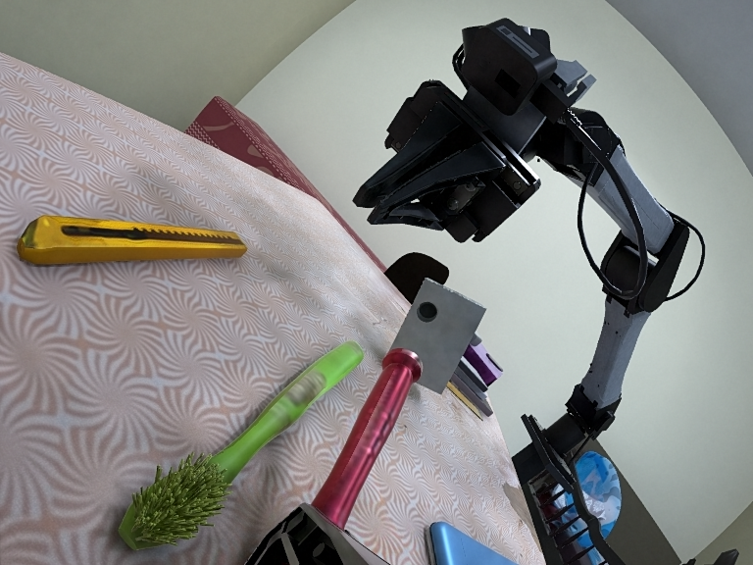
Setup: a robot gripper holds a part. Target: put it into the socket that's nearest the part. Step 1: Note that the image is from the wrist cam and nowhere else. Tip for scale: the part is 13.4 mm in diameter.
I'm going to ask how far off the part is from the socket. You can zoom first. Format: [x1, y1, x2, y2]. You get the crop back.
[280, 250, 530, 500]
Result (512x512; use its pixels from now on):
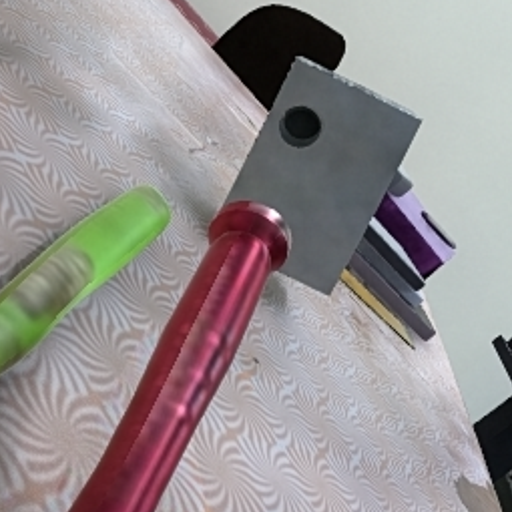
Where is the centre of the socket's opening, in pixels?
(300, 126)
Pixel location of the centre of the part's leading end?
(253, 230)
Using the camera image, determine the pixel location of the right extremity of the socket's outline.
(321, 127)
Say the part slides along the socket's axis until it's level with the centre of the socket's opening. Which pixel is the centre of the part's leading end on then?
(296, 134)
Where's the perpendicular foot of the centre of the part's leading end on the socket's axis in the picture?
(259, 215)
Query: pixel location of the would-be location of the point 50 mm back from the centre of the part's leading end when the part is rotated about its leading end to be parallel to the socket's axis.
(199, 344)
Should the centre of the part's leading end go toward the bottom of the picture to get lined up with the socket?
no
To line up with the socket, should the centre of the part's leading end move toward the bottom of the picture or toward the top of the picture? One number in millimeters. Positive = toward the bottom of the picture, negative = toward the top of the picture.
-3
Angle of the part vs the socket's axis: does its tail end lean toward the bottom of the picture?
yes
